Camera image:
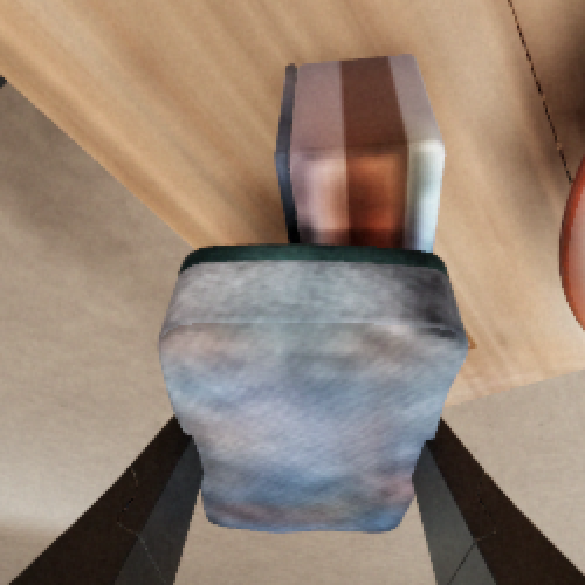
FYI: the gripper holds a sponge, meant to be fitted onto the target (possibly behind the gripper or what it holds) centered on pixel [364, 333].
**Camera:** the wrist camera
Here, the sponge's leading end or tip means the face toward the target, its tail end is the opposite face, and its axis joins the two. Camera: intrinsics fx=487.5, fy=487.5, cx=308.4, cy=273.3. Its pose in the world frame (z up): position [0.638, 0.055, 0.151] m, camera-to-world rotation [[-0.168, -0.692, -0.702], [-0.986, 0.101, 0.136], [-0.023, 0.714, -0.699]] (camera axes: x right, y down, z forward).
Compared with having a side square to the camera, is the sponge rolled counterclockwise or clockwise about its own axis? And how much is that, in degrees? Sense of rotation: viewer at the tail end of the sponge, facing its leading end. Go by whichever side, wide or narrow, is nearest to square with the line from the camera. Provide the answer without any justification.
0°
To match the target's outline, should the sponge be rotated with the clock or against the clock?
against
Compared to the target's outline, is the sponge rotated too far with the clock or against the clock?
with
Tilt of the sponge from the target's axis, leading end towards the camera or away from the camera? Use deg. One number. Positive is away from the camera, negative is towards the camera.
3
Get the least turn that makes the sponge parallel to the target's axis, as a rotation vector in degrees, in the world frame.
[-1, -3, 0]
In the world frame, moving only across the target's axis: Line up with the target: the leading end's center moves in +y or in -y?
-y
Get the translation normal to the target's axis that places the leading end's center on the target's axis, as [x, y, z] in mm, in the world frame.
[0.3, -18.1, 0.0]
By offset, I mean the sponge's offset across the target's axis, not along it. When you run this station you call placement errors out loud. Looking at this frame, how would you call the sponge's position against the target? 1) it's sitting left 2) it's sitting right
1
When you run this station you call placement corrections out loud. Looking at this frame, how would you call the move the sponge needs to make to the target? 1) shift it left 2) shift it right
2
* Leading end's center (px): [309, 376]
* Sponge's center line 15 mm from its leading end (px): [308, 419]
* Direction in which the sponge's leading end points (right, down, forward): [0.01, -0.67, 0.74]
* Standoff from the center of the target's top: 14.6 mm
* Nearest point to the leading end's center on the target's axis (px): [367, 371]
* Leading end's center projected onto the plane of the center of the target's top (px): [310, 338]
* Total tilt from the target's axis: 3°
